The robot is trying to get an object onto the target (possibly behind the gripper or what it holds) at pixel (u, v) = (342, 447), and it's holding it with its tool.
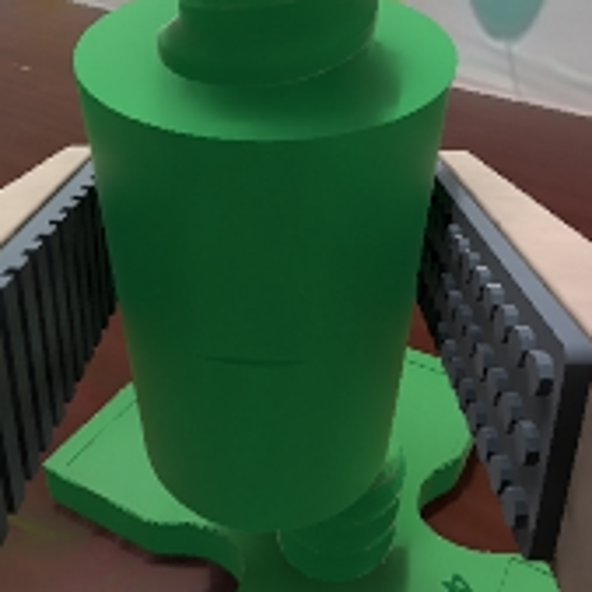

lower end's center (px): [267, 419]
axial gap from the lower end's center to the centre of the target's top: 11.5 mm
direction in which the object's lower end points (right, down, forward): [0.00, 0.75, 0.66]
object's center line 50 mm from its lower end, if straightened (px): [272, 150]
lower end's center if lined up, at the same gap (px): [346, 401]
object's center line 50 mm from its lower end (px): [266, 173]
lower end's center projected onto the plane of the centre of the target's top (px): [266, 465]
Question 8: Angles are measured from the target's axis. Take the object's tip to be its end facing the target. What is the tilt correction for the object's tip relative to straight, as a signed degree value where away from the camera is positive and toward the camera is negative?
-7°
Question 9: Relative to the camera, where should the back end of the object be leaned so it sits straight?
Away from the camera
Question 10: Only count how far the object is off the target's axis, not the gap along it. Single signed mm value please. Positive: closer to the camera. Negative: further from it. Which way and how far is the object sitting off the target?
5.8
